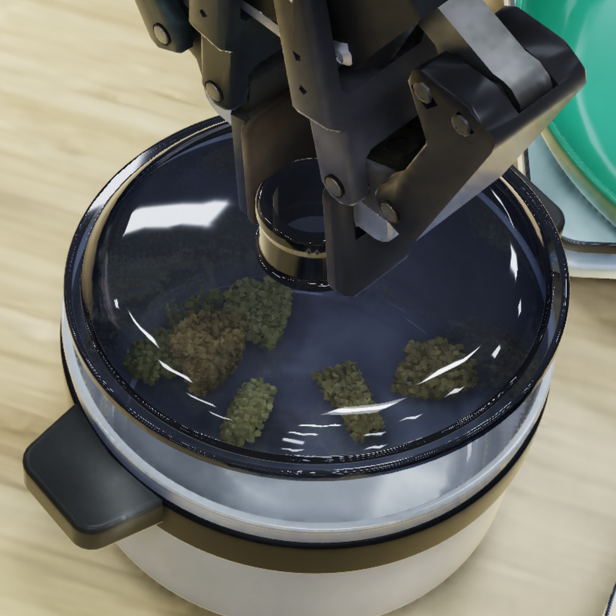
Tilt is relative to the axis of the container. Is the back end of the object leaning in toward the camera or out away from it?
away
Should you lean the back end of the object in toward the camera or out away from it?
toward
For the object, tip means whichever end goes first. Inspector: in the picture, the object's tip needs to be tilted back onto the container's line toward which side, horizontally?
Left
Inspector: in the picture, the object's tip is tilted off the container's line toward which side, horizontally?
Right
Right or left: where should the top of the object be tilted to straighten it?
right
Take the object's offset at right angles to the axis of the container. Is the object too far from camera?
Yes
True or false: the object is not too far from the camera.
False
